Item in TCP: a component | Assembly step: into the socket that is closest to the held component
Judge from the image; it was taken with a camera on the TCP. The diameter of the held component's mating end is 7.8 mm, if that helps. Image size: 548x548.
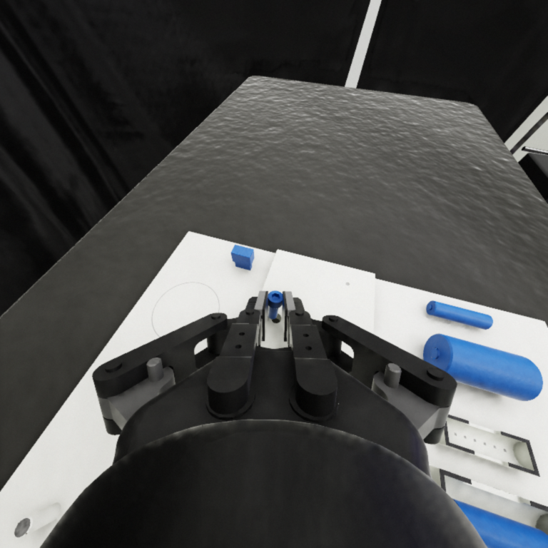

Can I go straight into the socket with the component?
No. Tilt the component's back end 3 degrees left and 12 degrees towards the camera, pivoting on its lower end. Move the component 3.4 mm right and 1.0 mm towards the camera. Then guide it straight in.
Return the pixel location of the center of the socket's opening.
(276,318)
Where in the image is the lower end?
(272,315)
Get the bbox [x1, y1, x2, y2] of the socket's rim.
[271, 313, 281, 322]
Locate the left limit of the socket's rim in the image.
(271,317)
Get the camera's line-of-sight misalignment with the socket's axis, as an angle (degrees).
21 degrees
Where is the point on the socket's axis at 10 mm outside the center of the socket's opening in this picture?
(276,313)
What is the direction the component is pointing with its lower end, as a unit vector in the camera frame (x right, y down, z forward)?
[-0.10, 0.70, 0.71]
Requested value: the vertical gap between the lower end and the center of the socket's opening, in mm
2.3 mm
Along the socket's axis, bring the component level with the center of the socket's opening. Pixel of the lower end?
(272,316)
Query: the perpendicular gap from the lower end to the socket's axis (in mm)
3.5 mm
